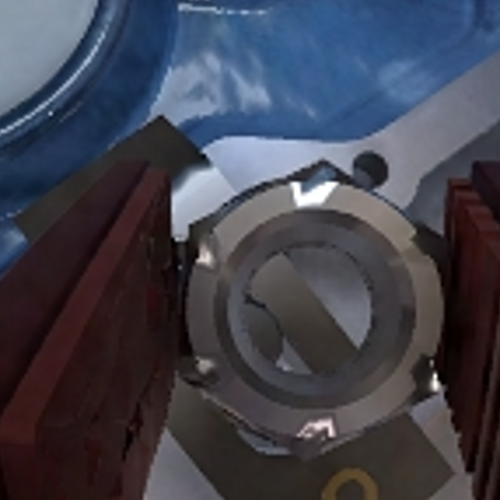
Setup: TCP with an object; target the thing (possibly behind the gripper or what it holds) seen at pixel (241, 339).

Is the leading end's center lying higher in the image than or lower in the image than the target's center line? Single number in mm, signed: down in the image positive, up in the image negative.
-0.7

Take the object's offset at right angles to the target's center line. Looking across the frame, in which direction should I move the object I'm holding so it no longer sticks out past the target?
To the left.

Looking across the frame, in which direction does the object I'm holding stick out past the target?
To the right.

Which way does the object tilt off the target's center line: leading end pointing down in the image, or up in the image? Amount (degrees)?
6° up

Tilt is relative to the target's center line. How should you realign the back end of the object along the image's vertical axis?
Tilt it up
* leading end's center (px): (307, 310)
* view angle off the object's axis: 2°
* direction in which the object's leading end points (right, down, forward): [0.01, 0.10, 1.00]
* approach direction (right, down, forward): [-0.16, 0.21, 0.97]

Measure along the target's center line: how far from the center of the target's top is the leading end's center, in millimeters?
Hard to tell when looking along the axis: roughly 32 to 45 mm. A side view would settle it.
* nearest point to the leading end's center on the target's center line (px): (275, 316)
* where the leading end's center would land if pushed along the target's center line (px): (264, 336)
